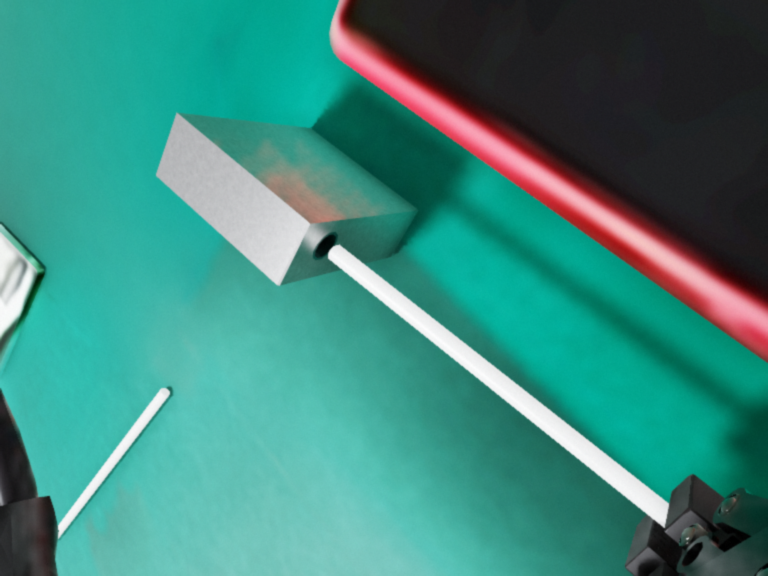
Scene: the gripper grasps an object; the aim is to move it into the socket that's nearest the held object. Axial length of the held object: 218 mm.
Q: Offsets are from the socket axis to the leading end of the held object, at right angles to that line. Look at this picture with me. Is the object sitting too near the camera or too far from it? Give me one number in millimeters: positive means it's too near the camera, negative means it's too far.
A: -2.5 mm

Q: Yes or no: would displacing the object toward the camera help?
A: Yes

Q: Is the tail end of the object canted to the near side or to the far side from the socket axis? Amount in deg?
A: Far side, 1 degree

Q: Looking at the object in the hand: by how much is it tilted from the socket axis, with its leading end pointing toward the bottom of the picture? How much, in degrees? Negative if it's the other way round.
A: +1
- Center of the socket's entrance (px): [325, 246]
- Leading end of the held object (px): [332, 250]
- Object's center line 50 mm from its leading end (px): [484, 371]
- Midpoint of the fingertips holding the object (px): [704, 527]
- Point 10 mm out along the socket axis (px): [352, 269]
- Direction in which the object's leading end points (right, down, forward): [-0.75, -0.59, 0.29]
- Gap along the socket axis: 1.3 mm
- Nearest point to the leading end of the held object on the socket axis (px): [328, 249]
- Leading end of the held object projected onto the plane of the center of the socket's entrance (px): [329, 247]
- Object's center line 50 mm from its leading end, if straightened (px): [481, 375]
